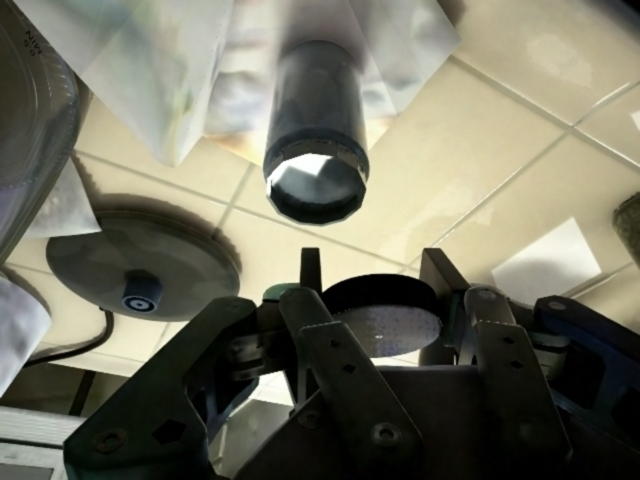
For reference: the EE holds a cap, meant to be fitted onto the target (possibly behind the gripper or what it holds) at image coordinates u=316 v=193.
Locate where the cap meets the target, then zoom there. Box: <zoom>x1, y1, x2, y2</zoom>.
<zoom>190, 130, 510, 450</zoom>
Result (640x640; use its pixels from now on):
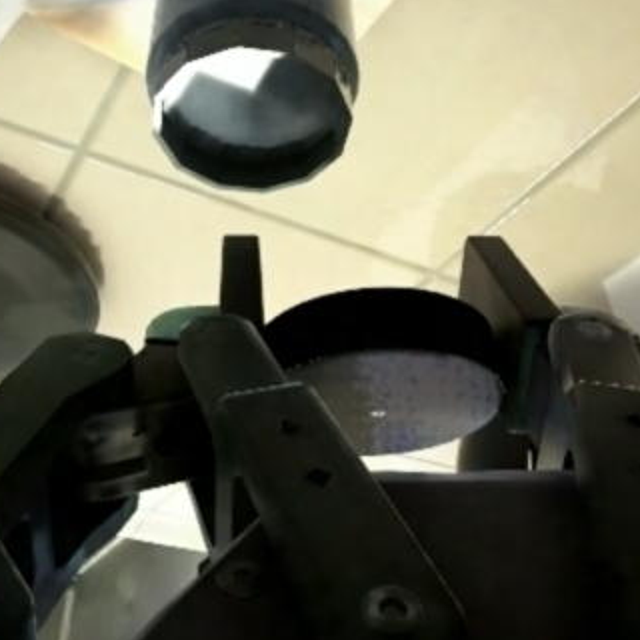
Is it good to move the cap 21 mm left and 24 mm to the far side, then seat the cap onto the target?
Not yet. That move goes the wrong way. Swing the cap's back end 2.8° to the near side, pivoting on its leading end. Shift the cap 21 mm left and 24 mm to the near side. Then slide it straight on.
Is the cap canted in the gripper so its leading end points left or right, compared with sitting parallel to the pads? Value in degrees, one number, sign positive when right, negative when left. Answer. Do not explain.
0.2
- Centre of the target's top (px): [252, 126]
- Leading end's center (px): [371, 349]
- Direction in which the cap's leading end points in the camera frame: [-0.01, -0.80, 0.60]
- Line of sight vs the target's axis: 44.0°
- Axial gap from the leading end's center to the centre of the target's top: 35 mm
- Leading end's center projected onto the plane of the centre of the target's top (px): [358, 205]
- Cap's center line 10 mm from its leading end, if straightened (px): [375, 398]
